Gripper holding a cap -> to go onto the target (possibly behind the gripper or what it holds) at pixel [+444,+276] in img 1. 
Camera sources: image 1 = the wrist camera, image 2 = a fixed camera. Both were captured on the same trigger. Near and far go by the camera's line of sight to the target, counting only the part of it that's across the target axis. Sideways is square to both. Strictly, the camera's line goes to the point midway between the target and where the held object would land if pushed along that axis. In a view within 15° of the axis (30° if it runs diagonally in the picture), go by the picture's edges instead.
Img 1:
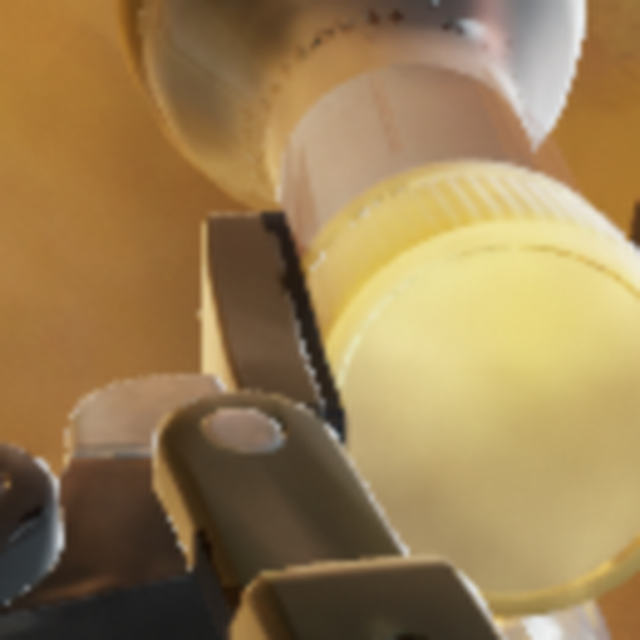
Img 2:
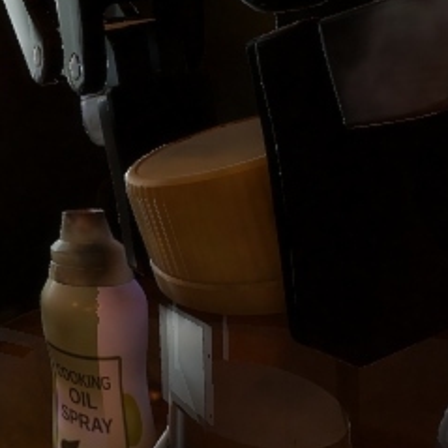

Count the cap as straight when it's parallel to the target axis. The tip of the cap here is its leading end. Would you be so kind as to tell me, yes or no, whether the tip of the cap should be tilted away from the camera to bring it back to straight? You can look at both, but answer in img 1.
No
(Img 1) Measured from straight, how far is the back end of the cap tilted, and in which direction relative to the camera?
18°, toward the camera
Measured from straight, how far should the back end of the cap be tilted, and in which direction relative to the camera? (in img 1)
18°, away from the camera
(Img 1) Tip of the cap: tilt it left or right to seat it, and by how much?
Right by 5°
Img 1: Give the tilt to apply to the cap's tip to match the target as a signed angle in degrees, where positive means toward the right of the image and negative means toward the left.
+5°
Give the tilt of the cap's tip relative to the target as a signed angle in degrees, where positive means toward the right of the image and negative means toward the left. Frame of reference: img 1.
-5°
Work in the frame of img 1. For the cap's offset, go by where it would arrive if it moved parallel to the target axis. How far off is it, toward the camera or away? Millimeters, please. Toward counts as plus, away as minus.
-2.9 mm
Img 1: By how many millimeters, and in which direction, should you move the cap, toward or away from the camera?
2.9 mm toward the camera
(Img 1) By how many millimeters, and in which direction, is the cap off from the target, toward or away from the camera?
2.9 mm away from the camera
